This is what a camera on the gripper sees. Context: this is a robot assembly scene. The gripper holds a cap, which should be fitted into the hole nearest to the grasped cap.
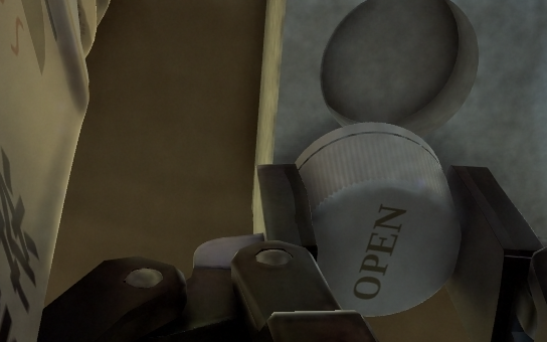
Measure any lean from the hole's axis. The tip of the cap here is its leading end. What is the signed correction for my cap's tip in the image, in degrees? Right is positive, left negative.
-4°
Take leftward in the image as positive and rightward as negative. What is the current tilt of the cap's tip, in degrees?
-4°
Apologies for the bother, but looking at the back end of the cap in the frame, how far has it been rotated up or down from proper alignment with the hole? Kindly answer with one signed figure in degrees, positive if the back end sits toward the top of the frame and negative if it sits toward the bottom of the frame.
-7°
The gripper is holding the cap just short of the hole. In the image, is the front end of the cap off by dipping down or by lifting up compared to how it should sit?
up
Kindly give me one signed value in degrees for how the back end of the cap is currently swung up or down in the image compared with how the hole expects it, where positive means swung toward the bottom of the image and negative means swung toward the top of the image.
+7°
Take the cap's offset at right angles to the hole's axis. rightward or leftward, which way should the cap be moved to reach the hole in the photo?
rightward
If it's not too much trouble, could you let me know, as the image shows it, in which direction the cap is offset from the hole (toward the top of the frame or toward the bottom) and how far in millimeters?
Toward the bottom of the frame, 21.2 mm
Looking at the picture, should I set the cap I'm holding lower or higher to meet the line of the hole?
higher
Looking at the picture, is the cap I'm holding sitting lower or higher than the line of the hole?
lower
